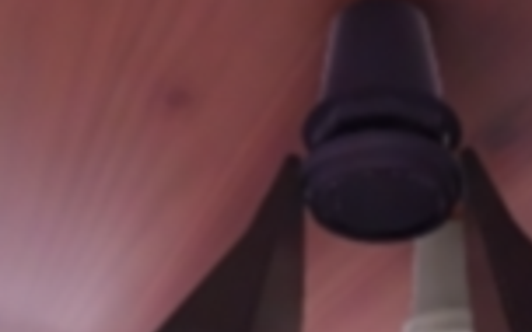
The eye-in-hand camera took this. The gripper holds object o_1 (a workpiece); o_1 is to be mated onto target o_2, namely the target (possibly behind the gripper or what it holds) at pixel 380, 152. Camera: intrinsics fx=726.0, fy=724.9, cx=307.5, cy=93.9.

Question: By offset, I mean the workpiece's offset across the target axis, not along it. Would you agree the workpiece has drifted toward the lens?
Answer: No
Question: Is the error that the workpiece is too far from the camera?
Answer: Yes
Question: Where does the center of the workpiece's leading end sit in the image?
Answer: (379, 180)
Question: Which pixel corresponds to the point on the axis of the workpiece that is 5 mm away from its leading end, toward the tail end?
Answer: (380, 199)
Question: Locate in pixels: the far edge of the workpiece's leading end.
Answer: (380, 223)
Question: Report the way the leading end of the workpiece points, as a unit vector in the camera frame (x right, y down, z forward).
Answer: [0.05, -0.76, 0.65]
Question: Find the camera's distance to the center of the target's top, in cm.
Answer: 16.2 cm
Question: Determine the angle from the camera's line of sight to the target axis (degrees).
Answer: 55
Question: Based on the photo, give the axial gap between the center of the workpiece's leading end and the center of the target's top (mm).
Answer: 5.7
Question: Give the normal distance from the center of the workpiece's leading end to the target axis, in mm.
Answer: 2.3
